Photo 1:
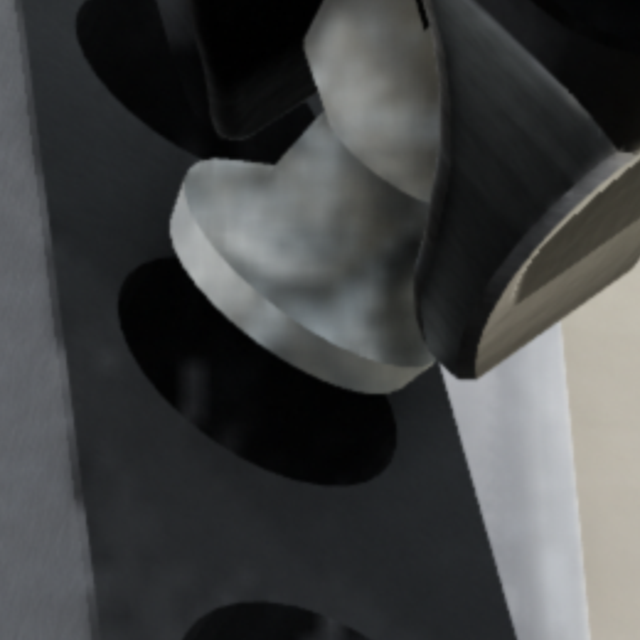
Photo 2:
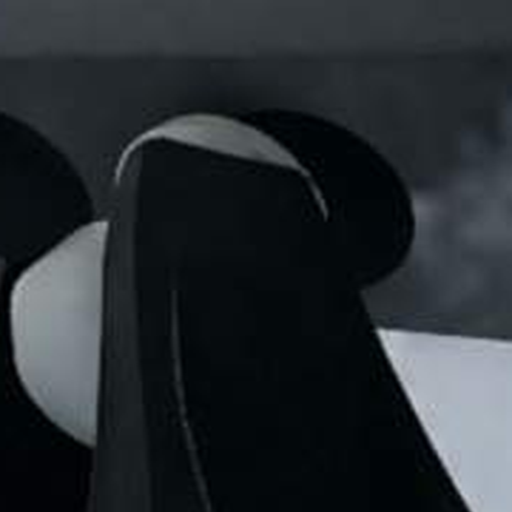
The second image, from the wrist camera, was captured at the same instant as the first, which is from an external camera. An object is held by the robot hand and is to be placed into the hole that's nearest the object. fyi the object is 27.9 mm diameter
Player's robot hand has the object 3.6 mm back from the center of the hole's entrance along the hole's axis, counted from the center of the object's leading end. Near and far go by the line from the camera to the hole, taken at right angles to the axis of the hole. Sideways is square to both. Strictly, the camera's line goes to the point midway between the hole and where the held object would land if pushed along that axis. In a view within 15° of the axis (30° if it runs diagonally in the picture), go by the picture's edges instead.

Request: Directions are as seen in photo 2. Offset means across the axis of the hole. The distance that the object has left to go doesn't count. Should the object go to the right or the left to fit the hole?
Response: It should go to the right.
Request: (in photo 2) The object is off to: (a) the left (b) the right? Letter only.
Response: a
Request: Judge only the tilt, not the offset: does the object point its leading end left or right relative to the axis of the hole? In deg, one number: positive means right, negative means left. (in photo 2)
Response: 6
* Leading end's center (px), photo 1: [292, 295]
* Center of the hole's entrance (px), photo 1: [260, 368]
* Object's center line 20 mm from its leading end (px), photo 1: [420, 115]
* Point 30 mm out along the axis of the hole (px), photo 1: [446, 99]
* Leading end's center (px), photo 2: [230, 204]
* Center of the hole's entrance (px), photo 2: [300, 204]
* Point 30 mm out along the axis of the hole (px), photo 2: [210, 386]
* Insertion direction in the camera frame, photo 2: [0.38, -0.56, 0.73]
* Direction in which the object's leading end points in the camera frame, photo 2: [0.47, -0.51, 0.72]
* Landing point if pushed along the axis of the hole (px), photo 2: [240, 186]
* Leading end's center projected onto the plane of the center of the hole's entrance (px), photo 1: [272, 324]
